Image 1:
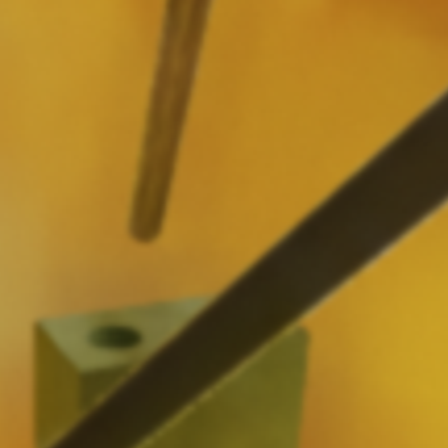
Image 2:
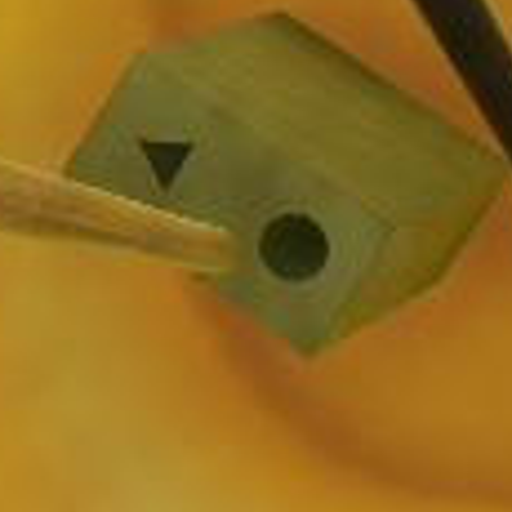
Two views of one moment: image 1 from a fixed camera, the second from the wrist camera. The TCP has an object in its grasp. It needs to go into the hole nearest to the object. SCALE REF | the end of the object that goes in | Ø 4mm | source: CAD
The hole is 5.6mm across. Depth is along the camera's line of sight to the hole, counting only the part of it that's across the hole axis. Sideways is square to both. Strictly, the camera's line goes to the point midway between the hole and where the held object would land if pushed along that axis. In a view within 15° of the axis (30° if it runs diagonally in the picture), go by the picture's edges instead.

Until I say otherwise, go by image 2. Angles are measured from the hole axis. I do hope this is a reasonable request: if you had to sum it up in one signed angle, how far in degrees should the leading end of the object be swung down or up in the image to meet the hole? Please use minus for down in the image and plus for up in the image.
+9°
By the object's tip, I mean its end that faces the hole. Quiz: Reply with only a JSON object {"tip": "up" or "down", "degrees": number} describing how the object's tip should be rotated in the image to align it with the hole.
{"tip": "up", "degrees": 9}
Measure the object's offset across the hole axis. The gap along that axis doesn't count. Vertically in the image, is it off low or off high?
High
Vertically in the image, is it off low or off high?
High
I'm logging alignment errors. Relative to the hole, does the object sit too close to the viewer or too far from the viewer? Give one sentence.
It sits too far from the viewer.
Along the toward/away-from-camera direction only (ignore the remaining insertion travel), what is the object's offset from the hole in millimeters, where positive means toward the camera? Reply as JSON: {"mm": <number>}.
{"mm": -2.3}
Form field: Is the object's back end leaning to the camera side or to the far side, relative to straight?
The back end leans 9° to the camera side.
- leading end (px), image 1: [141, 240]
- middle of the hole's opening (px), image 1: [113, 337]
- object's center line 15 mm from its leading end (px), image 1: [171, 91]
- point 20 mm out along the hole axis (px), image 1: [119, 132]
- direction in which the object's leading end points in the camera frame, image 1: [-0.21, 0.87, 0.45]
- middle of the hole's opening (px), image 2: [293, 248]
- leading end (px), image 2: [219, 252]
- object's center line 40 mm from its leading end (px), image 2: [72, 215]
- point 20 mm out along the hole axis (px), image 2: [213, 287]
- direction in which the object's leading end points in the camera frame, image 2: [0.42, 0.13, 0.90]
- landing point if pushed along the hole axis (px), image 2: [256, 234]
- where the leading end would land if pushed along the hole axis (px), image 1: [138, 329]
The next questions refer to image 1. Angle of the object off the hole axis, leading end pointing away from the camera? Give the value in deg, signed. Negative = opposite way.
10
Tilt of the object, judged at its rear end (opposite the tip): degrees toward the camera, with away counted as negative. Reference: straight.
10°
